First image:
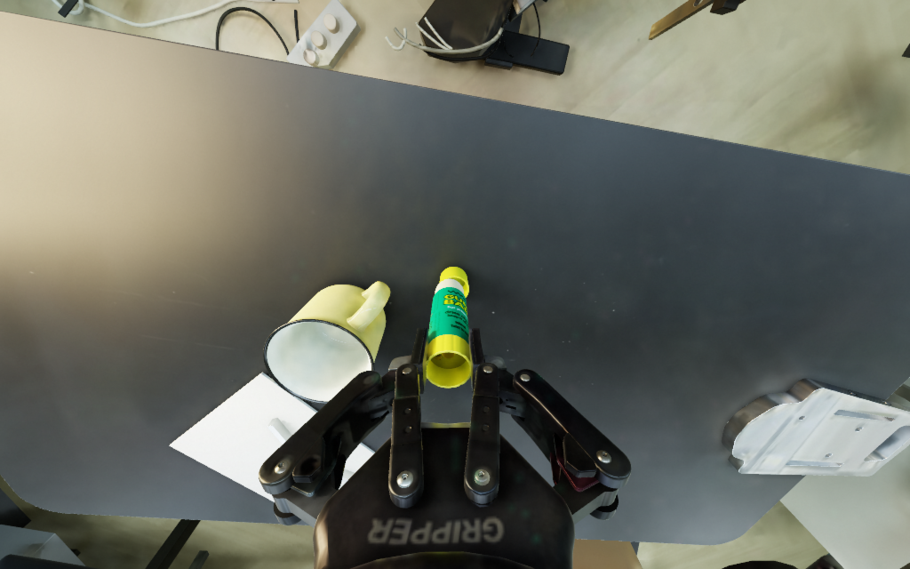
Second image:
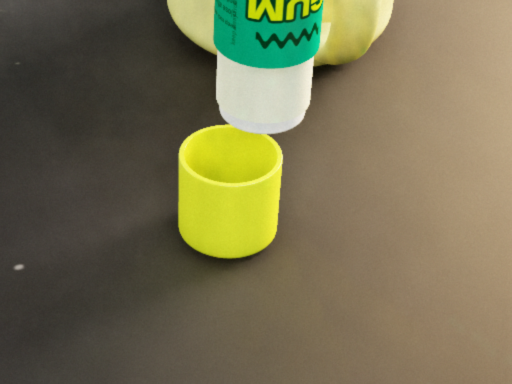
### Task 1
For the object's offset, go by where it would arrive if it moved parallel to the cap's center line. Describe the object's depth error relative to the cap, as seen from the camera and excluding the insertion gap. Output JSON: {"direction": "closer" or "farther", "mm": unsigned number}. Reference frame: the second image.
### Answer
{"direction": "farther", "mm": 1.0}

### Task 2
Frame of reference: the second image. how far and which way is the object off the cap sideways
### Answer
8.5 mm right
